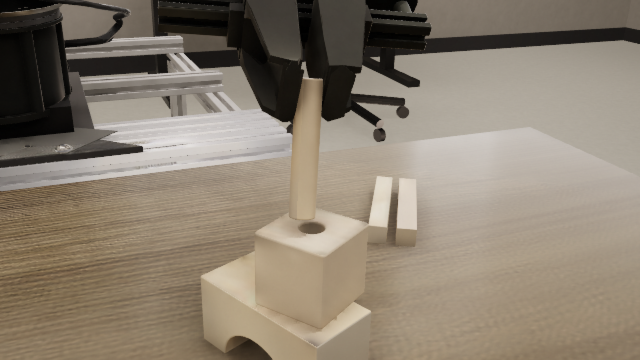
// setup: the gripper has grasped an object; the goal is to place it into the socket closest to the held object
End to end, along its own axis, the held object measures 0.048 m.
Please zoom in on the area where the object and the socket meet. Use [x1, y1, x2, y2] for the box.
[220, 110, 380, 270]
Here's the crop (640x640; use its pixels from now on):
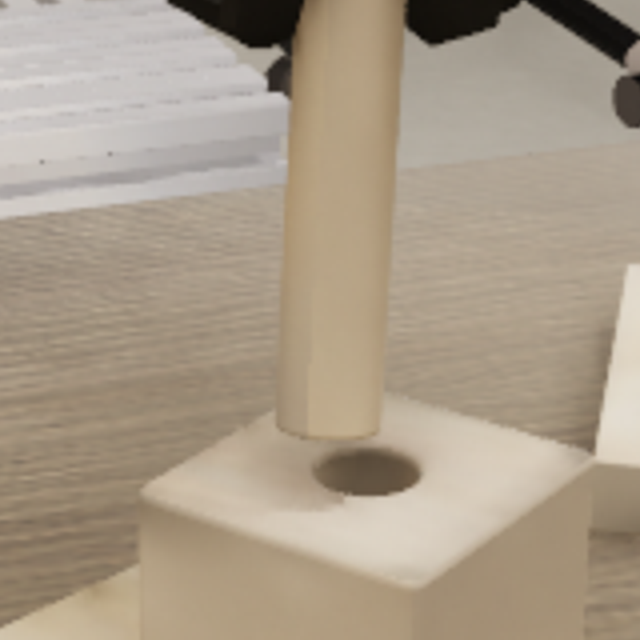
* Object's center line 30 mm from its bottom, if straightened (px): [332, 101]
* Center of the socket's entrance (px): [366, 469]
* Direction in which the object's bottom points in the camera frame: [-0.06, 0.98, 0.17]
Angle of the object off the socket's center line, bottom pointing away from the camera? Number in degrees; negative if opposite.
-13
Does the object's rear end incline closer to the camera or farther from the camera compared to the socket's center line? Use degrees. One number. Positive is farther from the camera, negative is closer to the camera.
+13
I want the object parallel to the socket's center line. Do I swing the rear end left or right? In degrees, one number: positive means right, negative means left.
-2
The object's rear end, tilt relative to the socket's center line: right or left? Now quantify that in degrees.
Right, 2°
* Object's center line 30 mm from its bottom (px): [346, 84]
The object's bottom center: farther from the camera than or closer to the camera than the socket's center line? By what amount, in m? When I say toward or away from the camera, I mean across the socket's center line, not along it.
Closer, 0.004 m
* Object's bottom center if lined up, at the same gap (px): [368, 412]
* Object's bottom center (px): [327, 430]
